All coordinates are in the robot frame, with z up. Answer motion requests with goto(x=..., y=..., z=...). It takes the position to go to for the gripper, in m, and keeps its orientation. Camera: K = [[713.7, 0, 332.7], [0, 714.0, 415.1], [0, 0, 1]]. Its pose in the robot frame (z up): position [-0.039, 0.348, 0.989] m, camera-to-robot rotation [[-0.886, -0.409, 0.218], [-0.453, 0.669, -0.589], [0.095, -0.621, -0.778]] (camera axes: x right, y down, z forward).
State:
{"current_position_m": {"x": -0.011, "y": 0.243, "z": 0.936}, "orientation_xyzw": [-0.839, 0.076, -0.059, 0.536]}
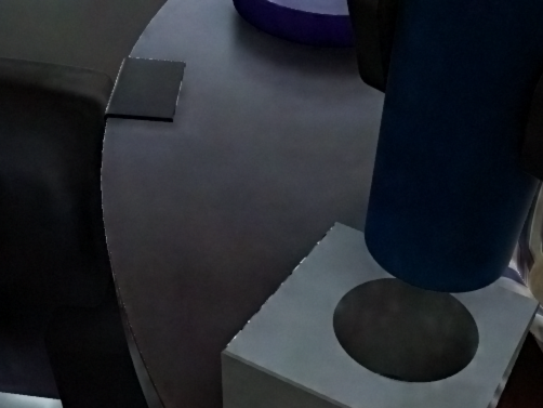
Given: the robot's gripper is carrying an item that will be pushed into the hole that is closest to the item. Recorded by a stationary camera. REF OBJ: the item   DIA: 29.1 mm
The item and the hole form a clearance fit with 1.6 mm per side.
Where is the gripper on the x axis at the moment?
-0.011

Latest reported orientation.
[-0.839, 0.076, -0.059, 0.536]

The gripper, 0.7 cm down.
goto(x=-0.011, y=0.243, z=0.929)
